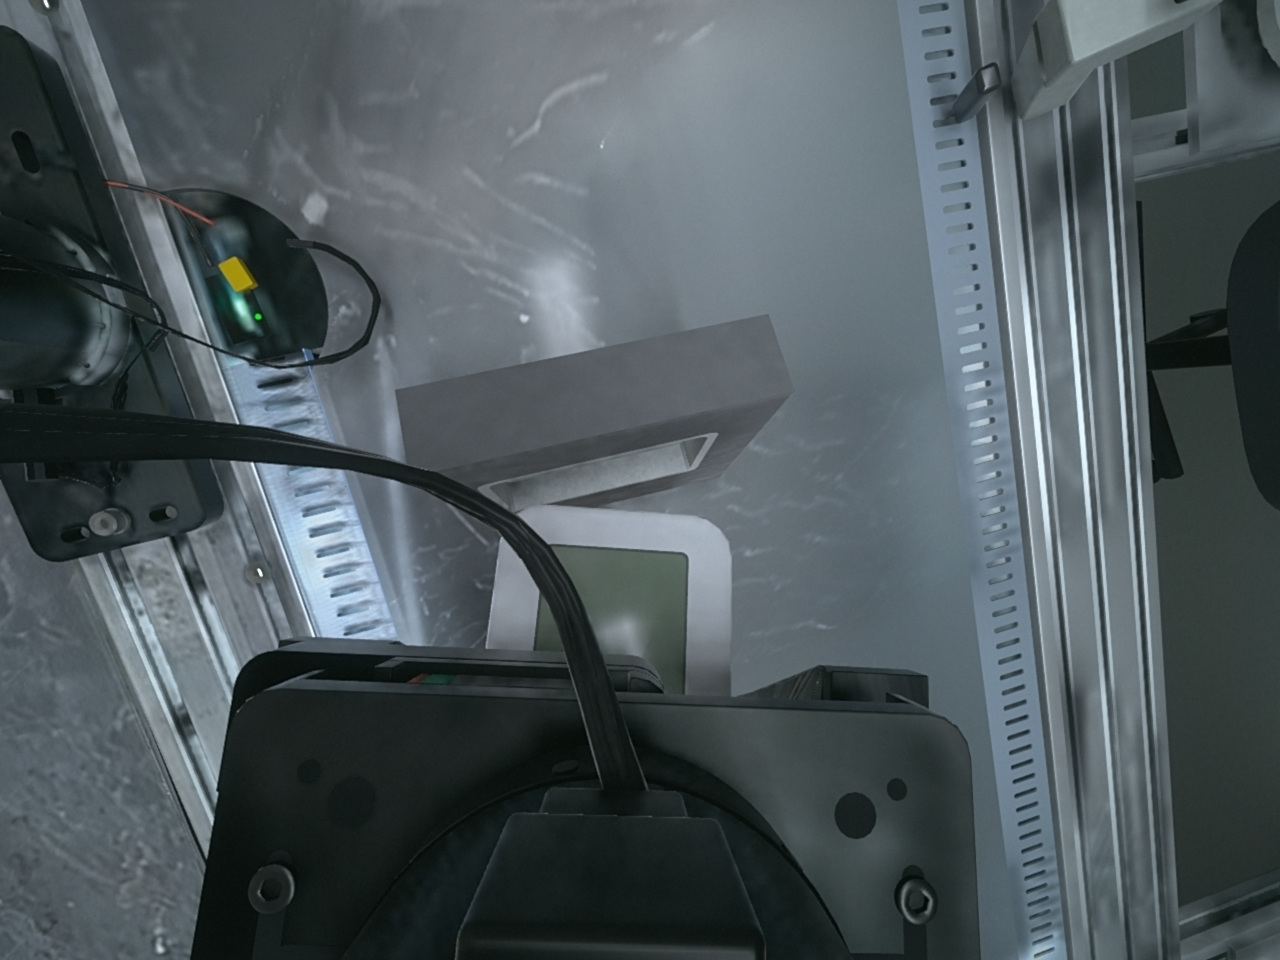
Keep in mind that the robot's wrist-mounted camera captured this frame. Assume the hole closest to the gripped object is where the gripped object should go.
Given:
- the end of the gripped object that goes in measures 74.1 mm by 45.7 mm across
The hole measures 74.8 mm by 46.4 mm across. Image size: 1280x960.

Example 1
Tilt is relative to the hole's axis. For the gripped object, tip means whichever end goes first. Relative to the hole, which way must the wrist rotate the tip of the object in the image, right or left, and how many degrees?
Left, 17 degrees

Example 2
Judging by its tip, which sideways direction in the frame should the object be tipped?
Left

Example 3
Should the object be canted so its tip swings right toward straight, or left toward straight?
Left

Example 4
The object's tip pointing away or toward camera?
away

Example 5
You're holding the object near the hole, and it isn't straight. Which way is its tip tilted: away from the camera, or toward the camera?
away

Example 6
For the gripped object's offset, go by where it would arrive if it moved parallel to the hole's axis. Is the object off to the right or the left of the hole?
It's off to the right.

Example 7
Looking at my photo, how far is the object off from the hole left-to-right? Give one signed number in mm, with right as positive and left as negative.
+1.9 mm
